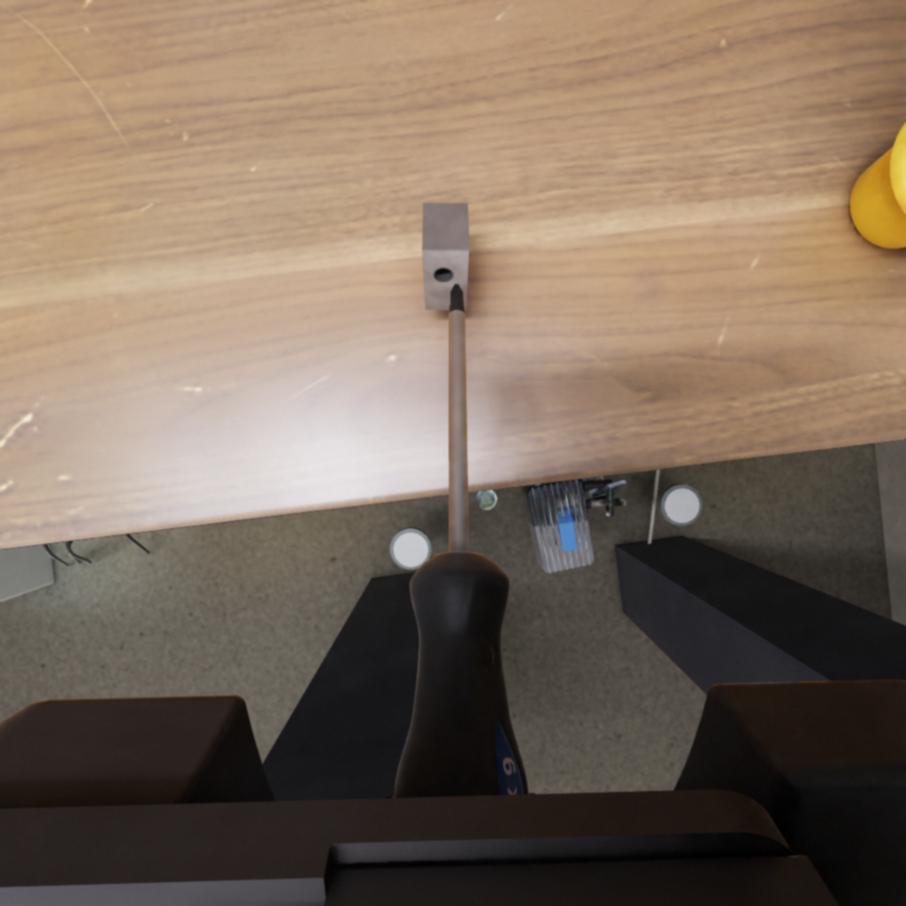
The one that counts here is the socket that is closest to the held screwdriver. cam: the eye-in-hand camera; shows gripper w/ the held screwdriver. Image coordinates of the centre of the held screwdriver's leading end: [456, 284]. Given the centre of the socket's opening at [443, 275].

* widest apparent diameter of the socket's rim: 18 px
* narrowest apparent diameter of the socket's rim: 13 px
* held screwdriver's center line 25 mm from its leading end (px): [456, 340]
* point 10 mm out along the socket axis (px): [443, 295]
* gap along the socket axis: 5.2 mm
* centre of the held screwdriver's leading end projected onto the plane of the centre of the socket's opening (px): [456, 274]

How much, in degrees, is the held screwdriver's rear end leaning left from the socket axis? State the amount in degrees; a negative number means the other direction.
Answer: +1

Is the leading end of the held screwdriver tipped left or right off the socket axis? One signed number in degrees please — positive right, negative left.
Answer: +1

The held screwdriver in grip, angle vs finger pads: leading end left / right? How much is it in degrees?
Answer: 1° right

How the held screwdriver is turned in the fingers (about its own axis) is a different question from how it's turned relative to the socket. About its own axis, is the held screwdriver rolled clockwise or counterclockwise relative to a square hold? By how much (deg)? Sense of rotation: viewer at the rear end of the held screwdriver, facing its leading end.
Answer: 0°

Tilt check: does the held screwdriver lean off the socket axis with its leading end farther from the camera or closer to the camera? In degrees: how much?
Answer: 1° closer

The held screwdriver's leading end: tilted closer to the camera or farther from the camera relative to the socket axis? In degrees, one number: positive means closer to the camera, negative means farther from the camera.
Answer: +1

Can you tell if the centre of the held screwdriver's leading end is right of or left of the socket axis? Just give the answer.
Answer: right
